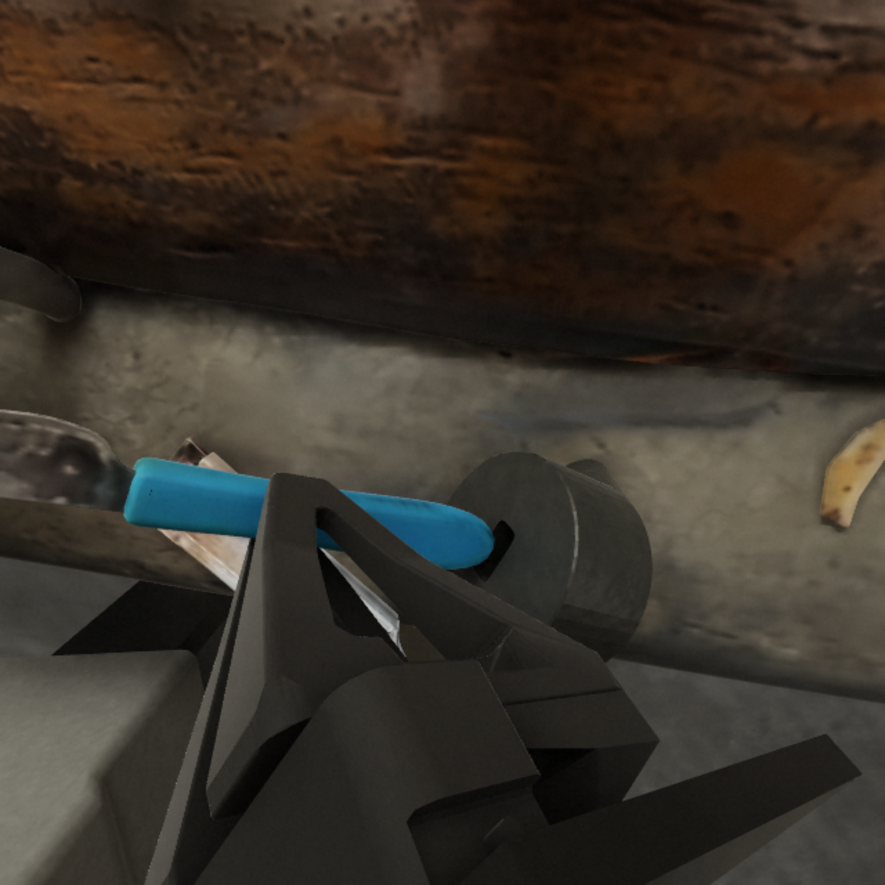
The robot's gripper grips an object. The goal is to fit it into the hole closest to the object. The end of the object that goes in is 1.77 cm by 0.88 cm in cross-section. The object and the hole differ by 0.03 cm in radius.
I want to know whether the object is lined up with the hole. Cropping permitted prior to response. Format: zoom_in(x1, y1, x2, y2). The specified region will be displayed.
zoom_in(410, 460, 580, 630)
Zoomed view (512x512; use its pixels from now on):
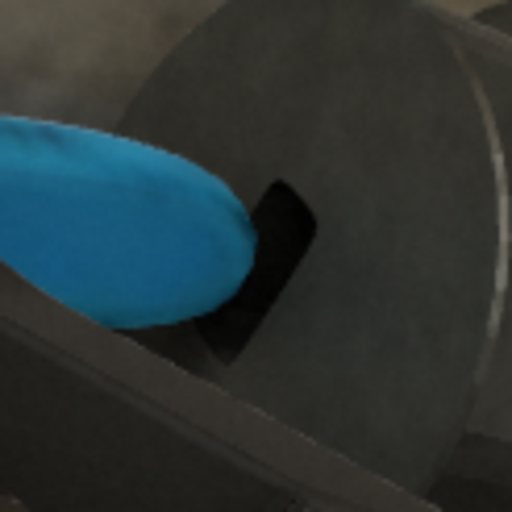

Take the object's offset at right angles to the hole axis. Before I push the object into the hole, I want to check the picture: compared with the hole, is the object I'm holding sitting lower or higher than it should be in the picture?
higher

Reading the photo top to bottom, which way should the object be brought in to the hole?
Toward the bottom

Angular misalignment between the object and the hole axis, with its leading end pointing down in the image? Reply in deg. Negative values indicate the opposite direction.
-6

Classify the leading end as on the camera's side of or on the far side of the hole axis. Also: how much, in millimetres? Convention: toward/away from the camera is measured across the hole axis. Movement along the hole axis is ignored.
1.7 mm to the far side

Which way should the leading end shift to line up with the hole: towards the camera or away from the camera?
Towards

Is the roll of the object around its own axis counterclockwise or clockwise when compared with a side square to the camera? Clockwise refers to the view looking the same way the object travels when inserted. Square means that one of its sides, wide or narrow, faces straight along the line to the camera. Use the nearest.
Clockwise

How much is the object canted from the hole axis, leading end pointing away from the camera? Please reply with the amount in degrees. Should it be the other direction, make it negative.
2

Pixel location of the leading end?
(233, 250)

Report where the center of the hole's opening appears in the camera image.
(253, 271)

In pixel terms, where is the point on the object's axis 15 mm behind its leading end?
(118, 233)

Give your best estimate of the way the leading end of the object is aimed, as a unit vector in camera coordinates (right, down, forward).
[0.78, 0.21, 0.60]

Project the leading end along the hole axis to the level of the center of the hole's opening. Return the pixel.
(246, 254)

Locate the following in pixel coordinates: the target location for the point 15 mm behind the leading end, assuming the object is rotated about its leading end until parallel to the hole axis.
(118, 217)
